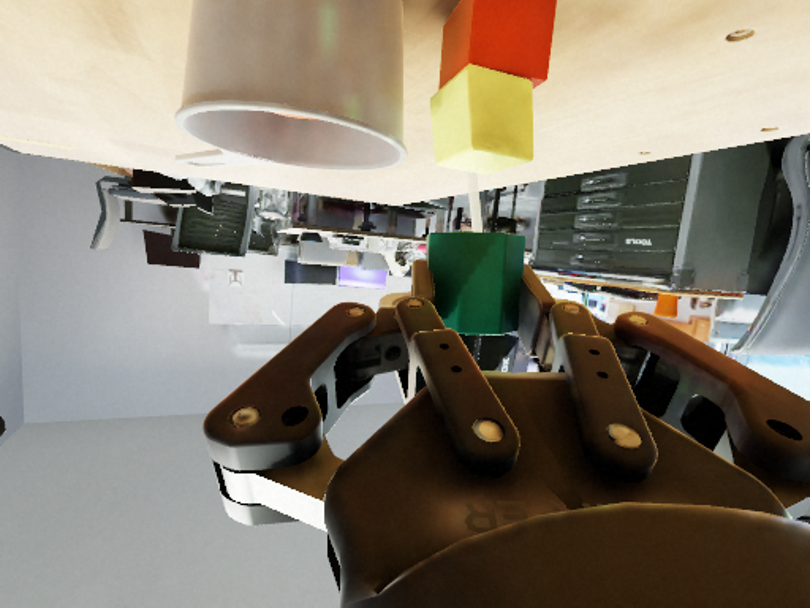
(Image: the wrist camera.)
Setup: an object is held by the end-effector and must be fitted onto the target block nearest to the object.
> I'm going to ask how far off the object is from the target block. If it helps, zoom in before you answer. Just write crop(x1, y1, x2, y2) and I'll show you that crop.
crop(330, 70, 640, 380)
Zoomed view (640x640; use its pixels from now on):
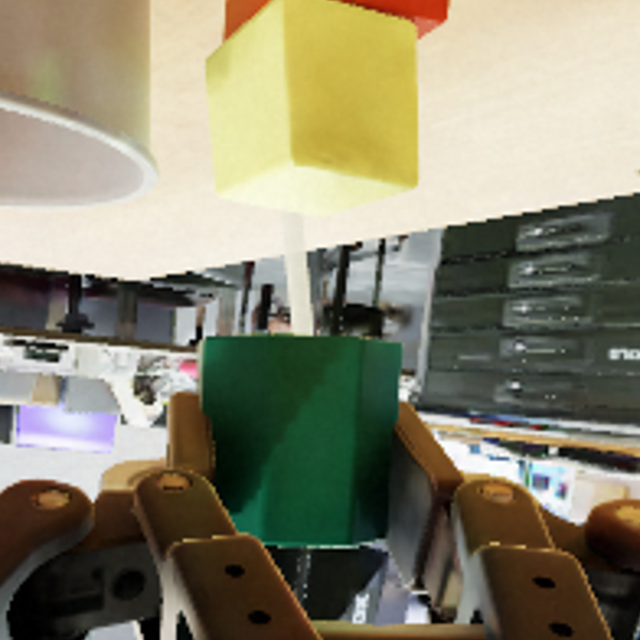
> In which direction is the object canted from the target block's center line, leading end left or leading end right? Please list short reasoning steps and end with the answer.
Leading end at (296, 341)
30 mm back along its center line: (288, 493)
If it were straight, that would be at (280, 492)
The difference has a component of 8.5 px right
At about 5.05 px/mm, that's 8.5 / 5.05 = 1.7 mm
Its back end leans asin(1.7 / 30) = 3° that way, so its leading end points left
Final answer: Left
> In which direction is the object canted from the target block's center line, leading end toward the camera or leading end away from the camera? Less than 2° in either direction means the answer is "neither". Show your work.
If it were straight, the object would be seen about 87° from end-on
It's seen about 86° from end-on
Its back end leans 87 - 86 = 1° toward the camera, so its leading end points away from the camera
Final answer: neither
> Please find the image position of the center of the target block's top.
(310, 196)
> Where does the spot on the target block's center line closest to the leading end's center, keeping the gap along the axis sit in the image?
(294, 343)
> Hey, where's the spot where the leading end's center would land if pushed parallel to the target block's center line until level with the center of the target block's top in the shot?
(312, 186)
